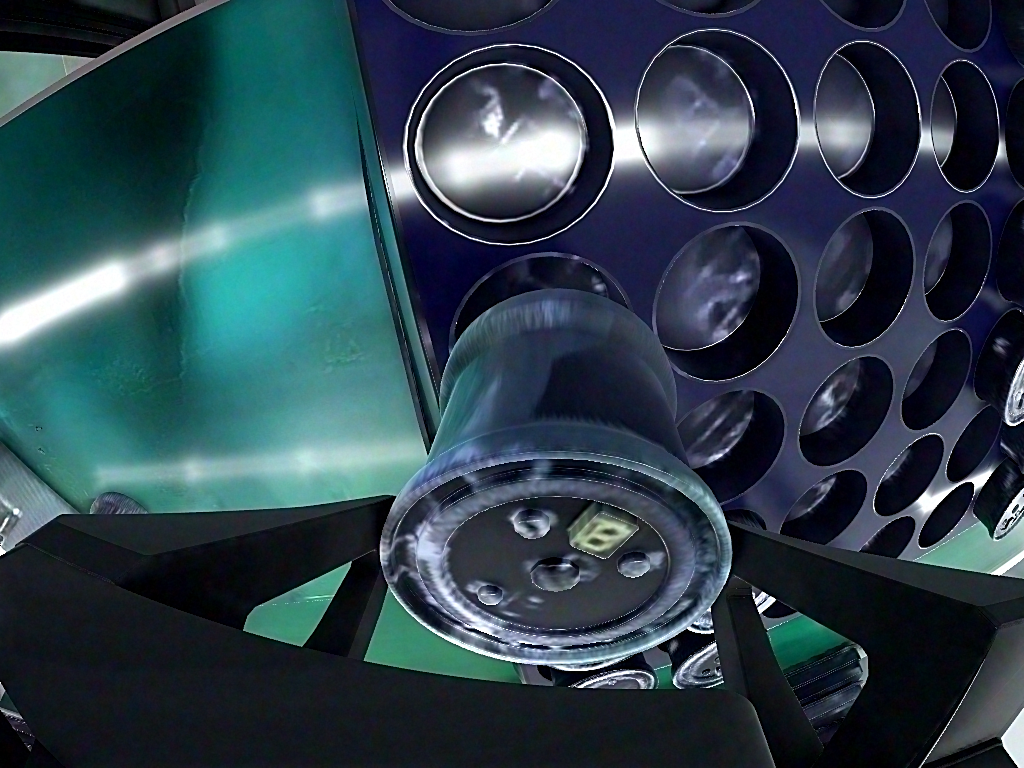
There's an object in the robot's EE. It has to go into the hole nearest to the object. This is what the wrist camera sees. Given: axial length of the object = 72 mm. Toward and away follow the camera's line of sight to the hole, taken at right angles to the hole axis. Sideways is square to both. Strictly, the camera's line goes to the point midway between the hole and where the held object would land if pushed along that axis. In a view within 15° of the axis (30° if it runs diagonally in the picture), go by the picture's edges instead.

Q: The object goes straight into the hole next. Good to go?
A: Not yet. Tilt the object's rear end 12 degrees right, pivoting on its leading end. Move the object 2.8 mm right and 5.5 mm away from the camera. Then push it straight in.
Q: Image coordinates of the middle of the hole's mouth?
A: [545, 342]
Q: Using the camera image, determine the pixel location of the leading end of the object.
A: [558, 393]
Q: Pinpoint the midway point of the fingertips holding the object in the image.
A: [556, 537]
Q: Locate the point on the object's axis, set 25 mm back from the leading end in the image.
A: [557, 443]
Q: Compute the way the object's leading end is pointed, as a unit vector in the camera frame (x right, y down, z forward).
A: [0.08, -0.52, 0.85]
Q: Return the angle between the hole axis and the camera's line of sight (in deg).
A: 25
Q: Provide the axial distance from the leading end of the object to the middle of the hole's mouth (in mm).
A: 49.9
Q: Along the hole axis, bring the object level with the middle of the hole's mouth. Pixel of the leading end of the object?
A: [533, 334]
